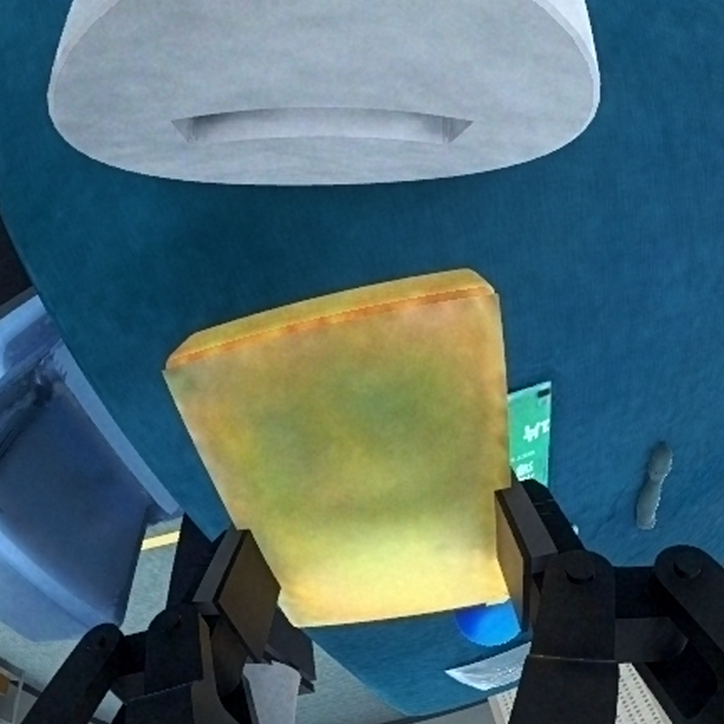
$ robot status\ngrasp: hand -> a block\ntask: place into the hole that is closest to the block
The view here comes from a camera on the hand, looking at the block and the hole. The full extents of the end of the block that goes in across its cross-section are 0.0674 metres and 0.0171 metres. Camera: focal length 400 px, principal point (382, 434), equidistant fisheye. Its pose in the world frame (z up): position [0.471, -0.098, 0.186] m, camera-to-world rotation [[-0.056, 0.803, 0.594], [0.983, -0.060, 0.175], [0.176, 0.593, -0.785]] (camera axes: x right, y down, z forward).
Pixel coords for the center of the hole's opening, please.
(322, 122)
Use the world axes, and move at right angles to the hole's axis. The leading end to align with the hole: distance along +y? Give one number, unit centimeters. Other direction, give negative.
0.14
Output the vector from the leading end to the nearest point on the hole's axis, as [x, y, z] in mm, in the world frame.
[4.3, 1.4, -14.7]
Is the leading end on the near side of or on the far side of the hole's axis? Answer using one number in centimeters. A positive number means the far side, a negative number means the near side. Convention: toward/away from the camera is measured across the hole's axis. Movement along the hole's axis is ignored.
-1.54
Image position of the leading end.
(316, 302)
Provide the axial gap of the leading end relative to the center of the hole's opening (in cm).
4.51 cm
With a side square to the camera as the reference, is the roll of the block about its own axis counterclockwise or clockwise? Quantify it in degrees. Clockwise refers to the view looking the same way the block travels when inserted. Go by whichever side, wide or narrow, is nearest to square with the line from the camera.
counterclockwise, 11°
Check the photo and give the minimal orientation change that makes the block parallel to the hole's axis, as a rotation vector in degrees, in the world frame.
[4, -9, -13]
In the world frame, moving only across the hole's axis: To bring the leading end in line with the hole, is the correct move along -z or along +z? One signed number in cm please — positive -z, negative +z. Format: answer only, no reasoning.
1.47
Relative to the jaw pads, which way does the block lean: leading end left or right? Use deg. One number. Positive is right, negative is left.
0
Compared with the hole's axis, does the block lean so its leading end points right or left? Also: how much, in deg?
left, 14°
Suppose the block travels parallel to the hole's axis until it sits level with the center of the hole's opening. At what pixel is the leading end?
(319, 94)
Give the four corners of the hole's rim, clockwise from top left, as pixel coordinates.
(169, 120), (474, 121), (448, 145), (191, 146)
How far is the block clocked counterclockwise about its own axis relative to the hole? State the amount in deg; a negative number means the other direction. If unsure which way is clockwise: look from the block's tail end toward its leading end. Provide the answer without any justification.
11
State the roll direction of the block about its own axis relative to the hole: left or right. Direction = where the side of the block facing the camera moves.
left
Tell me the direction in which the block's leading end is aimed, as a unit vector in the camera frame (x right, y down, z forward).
[-0.20, -0.83, -0.52]
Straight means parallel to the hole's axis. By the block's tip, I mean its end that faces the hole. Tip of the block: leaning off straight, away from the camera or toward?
Toward
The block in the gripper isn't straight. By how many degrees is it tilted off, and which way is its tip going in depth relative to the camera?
10°, tip toward the camera
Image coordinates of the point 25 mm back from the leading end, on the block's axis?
(346, 410)
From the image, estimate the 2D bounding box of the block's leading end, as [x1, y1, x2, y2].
[160, 265, 492, 355]
